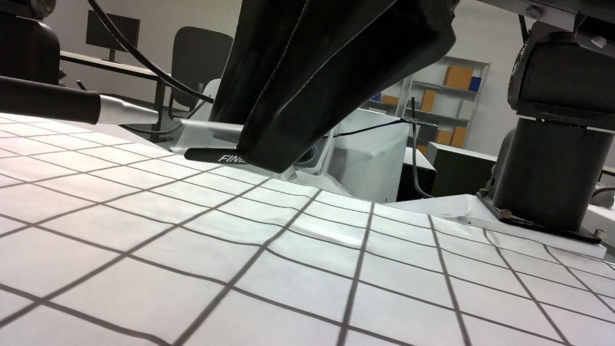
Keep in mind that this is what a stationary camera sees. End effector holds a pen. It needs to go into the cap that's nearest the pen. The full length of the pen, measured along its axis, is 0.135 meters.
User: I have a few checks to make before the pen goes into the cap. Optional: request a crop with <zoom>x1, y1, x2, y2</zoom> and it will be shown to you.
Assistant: <zoom>40, 30, 230, 220</zoom>
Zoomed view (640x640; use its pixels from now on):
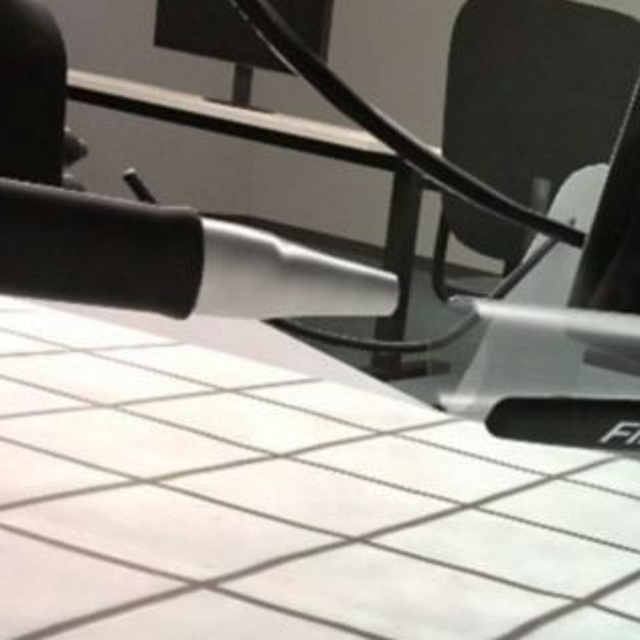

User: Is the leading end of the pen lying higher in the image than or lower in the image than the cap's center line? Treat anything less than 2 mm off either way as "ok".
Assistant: Higher

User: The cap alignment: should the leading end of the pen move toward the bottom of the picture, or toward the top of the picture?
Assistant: Down

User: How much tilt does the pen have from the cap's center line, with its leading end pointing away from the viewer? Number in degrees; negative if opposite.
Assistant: -10

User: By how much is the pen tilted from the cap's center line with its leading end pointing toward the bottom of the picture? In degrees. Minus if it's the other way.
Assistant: +3

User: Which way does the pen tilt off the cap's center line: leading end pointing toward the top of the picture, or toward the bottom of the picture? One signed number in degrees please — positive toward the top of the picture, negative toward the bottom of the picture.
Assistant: -3

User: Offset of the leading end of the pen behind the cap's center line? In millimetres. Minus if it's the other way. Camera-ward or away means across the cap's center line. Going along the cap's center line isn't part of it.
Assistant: +6.6
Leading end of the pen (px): [394, 294]
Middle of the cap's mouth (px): [456, 355]
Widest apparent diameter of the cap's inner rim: 108 px
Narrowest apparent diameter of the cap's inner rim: 57 px
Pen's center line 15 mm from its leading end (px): [195, 266]
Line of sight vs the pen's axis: 73°
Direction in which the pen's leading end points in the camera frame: [0.77, 0.05, 0.64]
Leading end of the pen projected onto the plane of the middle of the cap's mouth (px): [419, 297]
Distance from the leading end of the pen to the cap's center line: 8.0 mm
